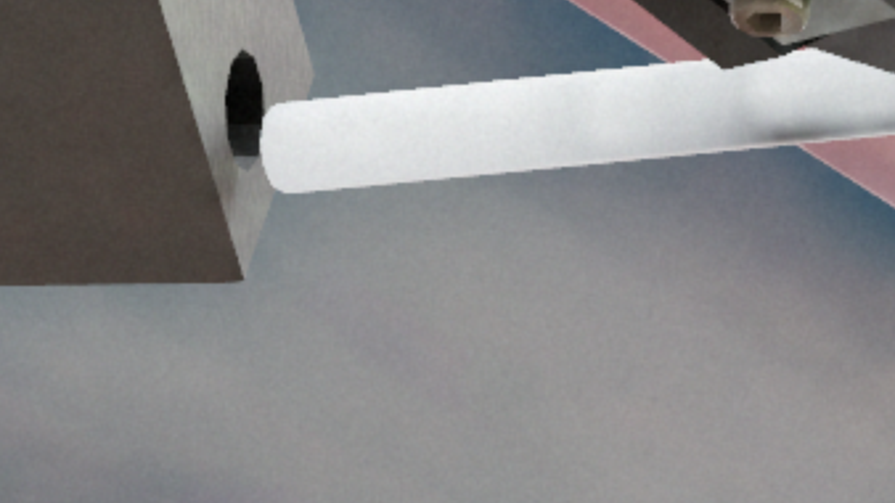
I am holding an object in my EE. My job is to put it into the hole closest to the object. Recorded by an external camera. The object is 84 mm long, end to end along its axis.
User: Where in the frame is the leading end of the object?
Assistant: (272, 149)

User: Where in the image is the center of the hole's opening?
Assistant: (244, 110)

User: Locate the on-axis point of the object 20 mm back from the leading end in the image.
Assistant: (531, 123)

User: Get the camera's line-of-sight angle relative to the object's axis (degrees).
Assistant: 69

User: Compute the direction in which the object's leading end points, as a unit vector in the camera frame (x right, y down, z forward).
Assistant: [-0.93, 0.07, 0.36]

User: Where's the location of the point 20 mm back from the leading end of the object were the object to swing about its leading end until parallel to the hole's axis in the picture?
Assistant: (535, 144)

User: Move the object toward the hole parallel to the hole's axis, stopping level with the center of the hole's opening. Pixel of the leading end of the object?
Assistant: (224, 150)

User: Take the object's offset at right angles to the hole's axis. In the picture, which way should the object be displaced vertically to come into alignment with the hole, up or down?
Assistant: Up

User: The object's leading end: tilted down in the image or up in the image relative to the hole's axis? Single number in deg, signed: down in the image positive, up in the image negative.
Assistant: 4

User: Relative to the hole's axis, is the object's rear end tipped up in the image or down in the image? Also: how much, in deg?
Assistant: 4° up

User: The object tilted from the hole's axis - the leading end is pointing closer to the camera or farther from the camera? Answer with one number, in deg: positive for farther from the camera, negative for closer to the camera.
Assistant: 2

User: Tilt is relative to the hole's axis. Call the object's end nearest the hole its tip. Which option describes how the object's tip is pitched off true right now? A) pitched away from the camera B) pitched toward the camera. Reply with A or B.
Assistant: A

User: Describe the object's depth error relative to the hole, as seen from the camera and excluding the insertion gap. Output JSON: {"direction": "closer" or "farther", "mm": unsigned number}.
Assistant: {"direction": "closer", "mm": 4.8}

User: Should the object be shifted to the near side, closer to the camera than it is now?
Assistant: No
